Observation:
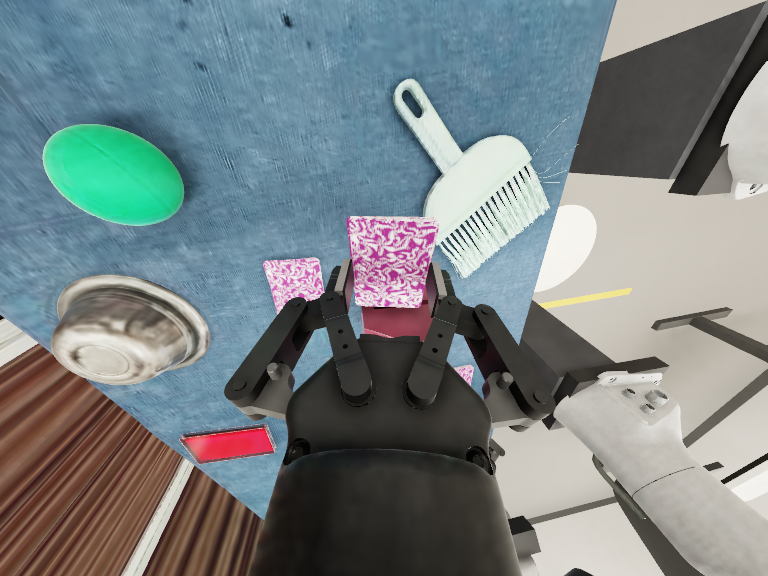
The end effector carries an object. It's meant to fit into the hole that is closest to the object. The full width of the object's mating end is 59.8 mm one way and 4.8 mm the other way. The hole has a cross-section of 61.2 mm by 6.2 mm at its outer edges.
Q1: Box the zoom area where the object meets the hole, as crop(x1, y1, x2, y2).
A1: crop(270, 170, 450, 350)
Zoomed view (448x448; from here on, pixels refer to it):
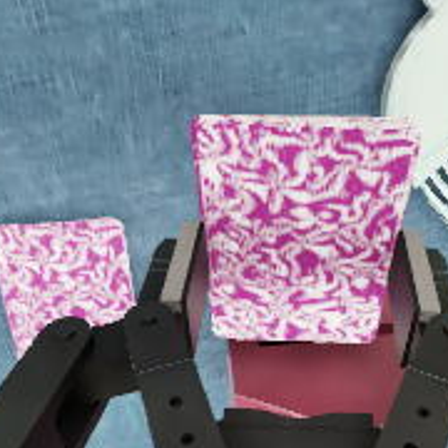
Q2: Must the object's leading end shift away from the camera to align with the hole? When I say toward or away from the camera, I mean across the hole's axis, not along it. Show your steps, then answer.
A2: Leading end at (294, 336), hole at (333, 334)
Gap along the axis ≈ 10.1 mm
Pushed straight in, it lands at (293, 355)
Its miss has a component of 24.7 px towards the camera
Scale that way ≈ 1.89 px/mm
Offset = 24.7 / 1.89 = 13.1 mm
Answer: yes
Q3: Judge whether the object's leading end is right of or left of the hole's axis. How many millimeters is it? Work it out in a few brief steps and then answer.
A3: Leading end at (294, 336), hole at (333, 334)
Gap along the axis ≈ 10.1 mm
Pushed straight in, it lands at (293, 355)
Its miss has a component of 38.1 px left
Scale that way ≈ 2.58 px/mm
Offset = 38.1 / 2.58 = 14.8 mm
Answer: 14.8 mm left
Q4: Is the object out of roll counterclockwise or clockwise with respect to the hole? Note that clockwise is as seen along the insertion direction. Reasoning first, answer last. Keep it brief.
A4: Across its leading end, its midline runs from (218, 334) to (370, 338)
Matched to the hole, that would run from (218, 345) to (368, 328)
So it's rolled about 10° clockwise
Answer: clockwise
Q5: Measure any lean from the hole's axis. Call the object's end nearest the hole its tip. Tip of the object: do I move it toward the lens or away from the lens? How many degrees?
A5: Toward the lens, 5°
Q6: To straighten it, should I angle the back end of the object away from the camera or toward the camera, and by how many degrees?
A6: Away from the camera, 5 degrees
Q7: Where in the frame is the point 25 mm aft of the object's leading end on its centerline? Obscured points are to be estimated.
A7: (297, 290)
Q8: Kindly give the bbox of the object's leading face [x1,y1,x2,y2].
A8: [219, 330, 372, 343]
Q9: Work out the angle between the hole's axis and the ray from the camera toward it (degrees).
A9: 44
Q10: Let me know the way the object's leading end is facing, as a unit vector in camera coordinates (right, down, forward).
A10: [-0.02, 0.68, 0.74]
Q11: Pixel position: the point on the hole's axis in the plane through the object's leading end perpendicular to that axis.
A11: (336, 316)
